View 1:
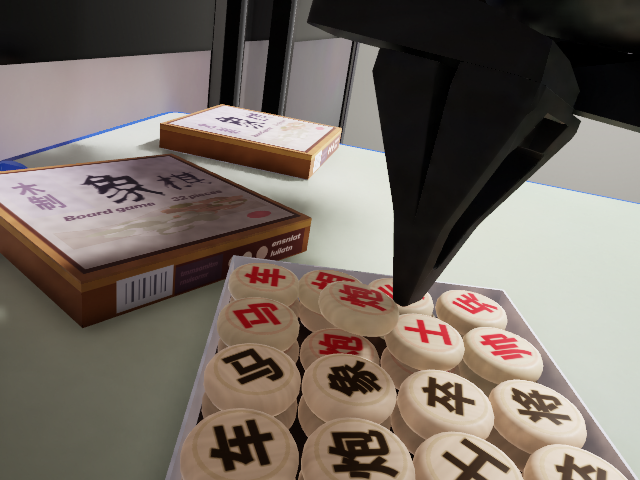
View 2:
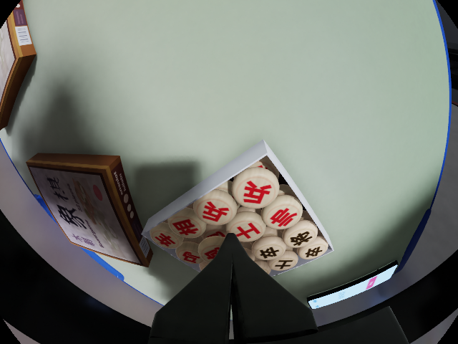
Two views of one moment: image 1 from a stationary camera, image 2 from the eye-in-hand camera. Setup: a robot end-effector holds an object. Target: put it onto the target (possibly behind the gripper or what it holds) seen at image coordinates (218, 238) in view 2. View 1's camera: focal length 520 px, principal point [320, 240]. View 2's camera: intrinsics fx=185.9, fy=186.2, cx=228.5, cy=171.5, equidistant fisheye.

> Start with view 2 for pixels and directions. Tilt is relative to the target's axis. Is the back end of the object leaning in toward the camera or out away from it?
toward
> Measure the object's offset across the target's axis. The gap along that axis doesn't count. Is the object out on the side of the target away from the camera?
No
